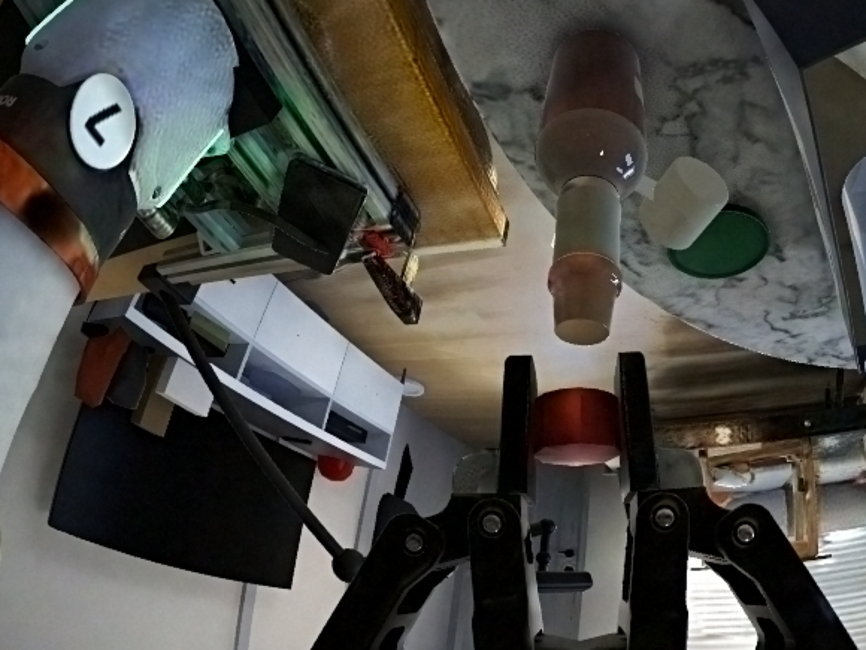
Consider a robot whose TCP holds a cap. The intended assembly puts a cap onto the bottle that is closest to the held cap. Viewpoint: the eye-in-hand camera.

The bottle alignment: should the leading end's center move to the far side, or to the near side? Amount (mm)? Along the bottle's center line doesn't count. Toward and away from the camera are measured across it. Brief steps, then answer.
Leading end at x=575, y=404, bottle at x=581, y=333
Gap along the axis ≈ 28.8 mm
Pushed straight on, it lands at x=582, y=315
Its miss has a component of 17.2 px to the near side
Scale that way ≈ 1.57 px/mm
Offset = 17.2 / 1.57 = 11.0 mm
Answer: 11.0 mm to the far side

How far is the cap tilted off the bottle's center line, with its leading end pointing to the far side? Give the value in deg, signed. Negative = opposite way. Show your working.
If it were straight, the cap would be seen about 70° from end-on
It's seen about 69° from end-on
Its rear end leans 70 - 69 = 1° to the near side, so its leading end points to the far side
Answer: 1

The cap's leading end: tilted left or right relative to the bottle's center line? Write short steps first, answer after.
Leading end at x=575, y=404
10 mm back along its center line: x=576, y=439
If it were straight, that would be at x=573, y=439
The difference has a component of 3.4 px right
At about 3.72 px/mm, that's 3.4 / 3.72 = 0.9 mm
Its rear end leans asin(0.9 / 10) = 5° that way, so its leading end points left
Answer: left
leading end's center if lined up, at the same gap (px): x=576, y=417
